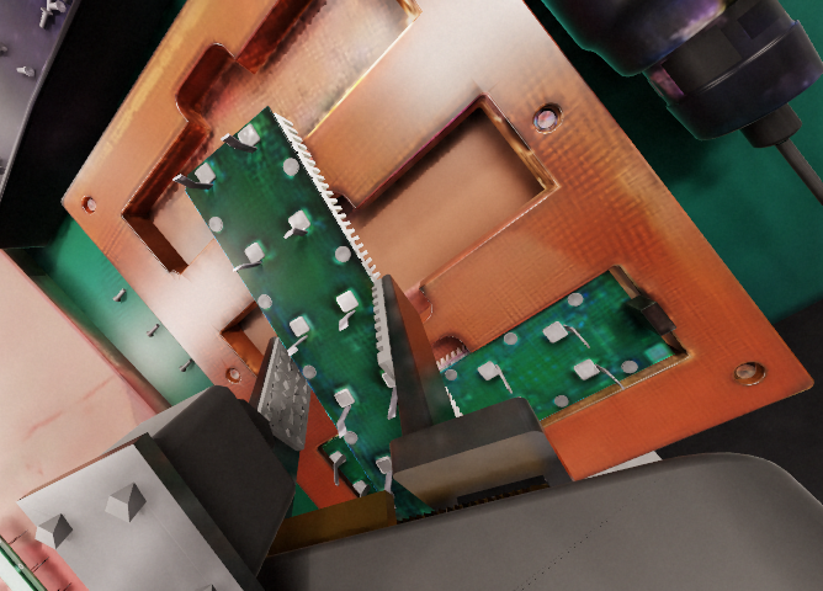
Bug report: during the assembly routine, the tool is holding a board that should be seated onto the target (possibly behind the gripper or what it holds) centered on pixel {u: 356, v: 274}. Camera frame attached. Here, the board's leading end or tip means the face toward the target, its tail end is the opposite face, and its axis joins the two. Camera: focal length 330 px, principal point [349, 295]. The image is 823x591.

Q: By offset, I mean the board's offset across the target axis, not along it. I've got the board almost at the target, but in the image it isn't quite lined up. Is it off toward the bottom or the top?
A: bottom

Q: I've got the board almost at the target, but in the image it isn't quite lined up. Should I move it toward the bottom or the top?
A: top

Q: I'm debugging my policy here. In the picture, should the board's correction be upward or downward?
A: Upward

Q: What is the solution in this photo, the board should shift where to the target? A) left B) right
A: A

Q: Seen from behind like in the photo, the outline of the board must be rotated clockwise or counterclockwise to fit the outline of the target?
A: counterclockwise
